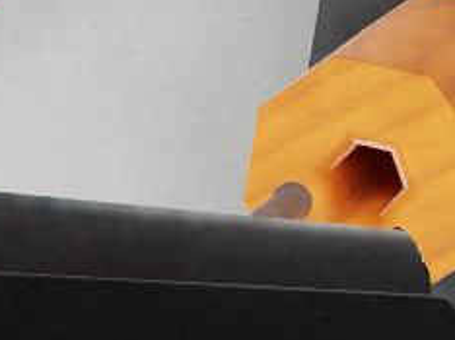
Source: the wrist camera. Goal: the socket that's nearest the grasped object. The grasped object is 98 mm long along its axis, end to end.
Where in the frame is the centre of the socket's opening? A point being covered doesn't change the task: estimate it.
(363, 182)
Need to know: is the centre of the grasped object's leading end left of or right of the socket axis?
Left
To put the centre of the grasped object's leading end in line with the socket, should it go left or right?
Right
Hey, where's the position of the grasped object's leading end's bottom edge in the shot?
(298, 216)
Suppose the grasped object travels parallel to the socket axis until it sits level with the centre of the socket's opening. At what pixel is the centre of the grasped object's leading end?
(319, 177)
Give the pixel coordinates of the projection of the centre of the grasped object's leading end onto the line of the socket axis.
(344, 202)
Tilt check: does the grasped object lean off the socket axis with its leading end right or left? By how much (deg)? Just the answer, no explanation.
3° right
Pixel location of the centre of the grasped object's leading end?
(298, 197)
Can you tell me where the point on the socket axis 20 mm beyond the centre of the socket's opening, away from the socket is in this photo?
(306, 241)
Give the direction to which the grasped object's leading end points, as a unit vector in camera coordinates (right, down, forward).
[0.31, -0.08, 0.95]
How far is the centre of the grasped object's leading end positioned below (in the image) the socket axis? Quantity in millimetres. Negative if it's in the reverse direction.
-0.2
